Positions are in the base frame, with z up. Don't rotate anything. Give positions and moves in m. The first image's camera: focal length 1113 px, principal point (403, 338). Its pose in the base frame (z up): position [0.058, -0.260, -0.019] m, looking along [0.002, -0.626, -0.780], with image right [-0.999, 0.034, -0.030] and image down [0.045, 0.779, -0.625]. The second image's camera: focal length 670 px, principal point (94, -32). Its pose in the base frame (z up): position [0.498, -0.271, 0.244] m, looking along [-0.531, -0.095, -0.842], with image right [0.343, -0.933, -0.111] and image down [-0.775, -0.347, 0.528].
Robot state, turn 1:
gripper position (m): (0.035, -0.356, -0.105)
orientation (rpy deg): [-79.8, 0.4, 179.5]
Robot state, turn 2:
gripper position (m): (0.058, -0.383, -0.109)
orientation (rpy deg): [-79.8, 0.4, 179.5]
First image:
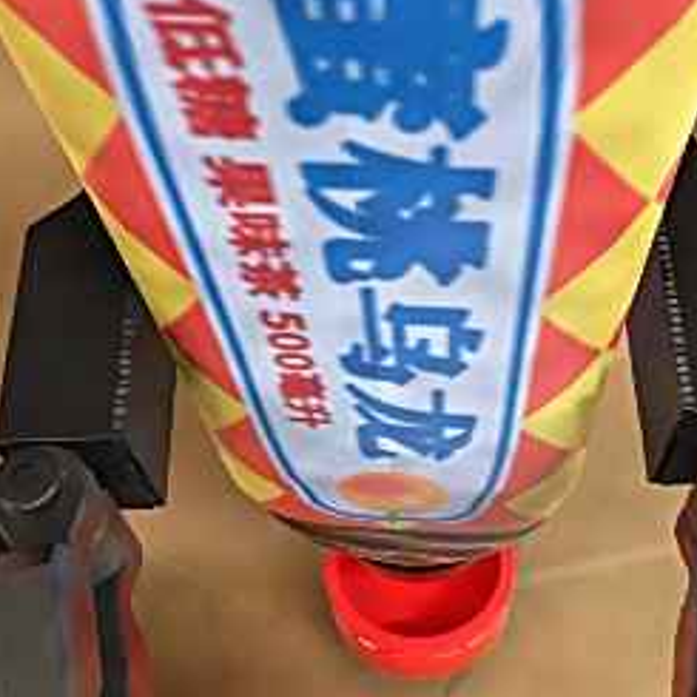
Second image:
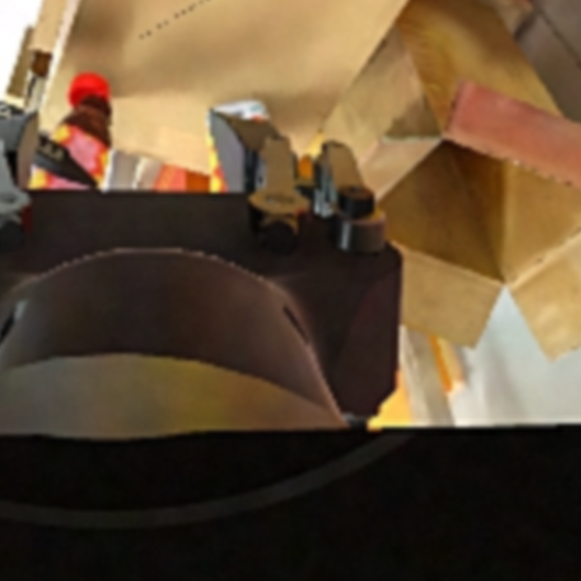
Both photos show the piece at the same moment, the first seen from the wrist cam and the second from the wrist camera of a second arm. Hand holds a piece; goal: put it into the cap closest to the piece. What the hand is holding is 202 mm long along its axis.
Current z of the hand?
-0.109 m
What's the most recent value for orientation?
[-79.8, 0.4, 179.5]
